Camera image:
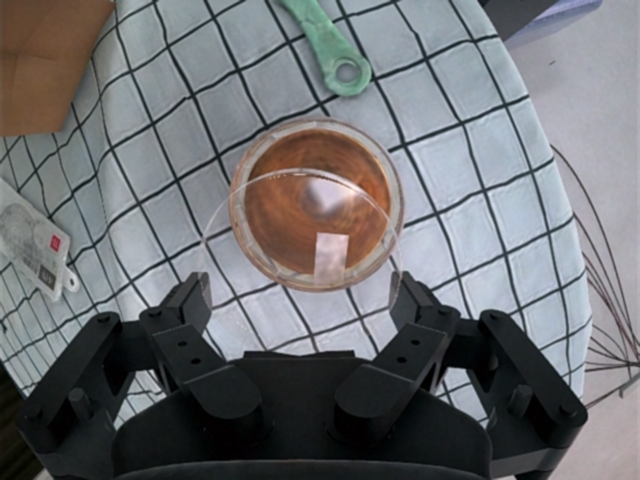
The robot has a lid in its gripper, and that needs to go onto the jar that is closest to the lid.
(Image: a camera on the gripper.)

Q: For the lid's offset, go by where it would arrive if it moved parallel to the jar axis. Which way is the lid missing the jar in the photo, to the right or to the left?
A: It's missing it to the left.
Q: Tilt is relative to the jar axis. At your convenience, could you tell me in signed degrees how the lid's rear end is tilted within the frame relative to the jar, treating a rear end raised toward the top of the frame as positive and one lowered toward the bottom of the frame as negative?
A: -6.5°
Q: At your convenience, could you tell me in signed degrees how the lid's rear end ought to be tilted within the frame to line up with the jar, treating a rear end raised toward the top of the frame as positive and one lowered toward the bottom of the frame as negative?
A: +6.5°
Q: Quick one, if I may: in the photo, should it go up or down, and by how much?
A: Up, 24.6 mm
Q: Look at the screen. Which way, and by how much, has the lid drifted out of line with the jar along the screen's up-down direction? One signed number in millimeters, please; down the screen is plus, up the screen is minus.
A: +24.6 mm
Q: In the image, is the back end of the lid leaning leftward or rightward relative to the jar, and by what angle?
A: Rightward, 8.0°
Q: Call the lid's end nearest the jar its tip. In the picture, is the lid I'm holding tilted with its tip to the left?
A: Yes
